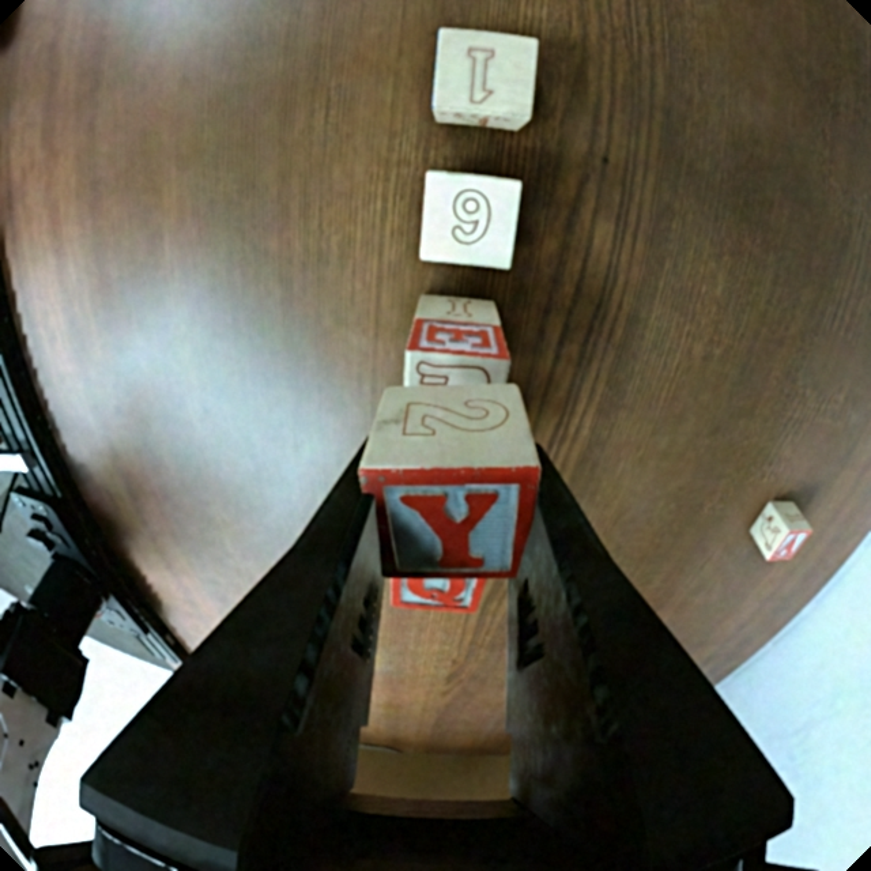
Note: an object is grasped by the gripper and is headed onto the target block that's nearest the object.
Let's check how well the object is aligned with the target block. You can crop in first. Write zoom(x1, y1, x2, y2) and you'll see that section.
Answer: zoom(190, 240, 580, 630)
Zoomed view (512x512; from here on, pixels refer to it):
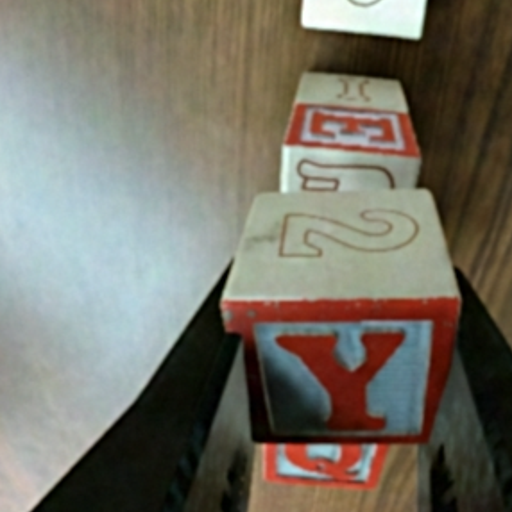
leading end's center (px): (345, 263)
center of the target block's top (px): (345, 212)
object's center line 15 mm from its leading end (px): (344, 315)
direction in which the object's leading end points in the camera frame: [0.04, -0.55, 0.84]
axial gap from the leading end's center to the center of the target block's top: 24 mm
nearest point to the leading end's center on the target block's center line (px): (344, 276)
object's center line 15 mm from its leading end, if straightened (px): (343, 316)
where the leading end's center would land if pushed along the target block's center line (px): (346, 199)

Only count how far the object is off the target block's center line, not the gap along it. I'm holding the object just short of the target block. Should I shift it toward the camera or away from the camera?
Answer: I should shift it away from the camera.

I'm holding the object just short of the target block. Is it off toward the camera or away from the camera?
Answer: It's off toward the camera.

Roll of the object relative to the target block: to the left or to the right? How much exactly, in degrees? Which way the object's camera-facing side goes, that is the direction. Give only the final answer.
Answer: left, 7°

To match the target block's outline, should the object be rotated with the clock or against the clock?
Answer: with

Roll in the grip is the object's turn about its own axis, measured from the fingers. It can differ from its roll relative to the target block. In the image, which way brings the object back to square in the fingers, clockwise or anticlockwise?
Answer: clockwise

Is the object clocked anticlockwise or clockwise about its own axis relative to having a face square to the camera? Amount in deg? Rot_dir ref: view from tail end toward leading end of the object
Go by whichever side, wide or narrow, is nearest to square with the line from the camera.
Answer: anticlockwise, 2°
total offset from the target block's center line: 3 mm
